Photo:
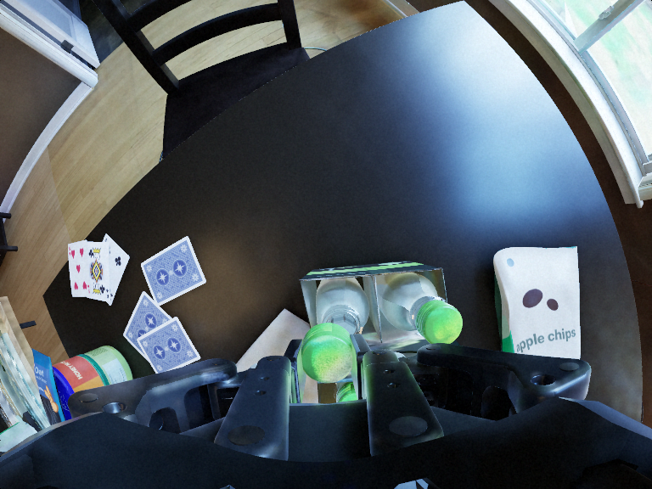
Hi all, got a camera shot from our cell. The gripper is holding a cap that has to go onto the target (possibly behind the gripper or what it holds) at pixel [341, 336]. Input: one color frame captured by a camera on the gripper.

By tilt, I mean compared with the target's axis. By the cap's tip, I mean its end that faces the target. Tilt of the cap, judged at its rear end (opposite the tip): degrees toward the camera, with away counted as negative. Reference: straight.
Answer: -3.1°
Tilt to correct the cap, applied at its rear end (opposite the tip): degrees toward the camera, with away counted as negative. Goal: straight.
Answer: 3.1°
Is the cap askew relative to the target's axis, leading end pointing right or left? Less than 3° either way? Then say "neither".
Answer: neither
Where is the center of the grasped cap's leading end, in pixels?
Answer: (327, 346)
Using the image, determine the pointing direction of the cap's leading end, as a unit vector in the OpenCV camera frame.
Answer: [0.02, -0.04, 1.00]
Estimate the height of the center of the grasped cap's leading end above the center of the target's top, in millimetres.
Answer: 16
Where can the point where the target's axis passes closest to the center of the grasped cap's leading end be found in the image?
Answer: (342, 346)
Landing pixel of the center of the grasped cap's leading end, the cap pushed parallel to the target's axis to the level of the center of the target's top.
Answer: (328, 336)
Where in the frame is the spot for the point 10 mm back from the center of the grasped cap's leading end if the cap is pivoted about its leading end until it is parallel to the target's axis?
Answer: (327, 352)
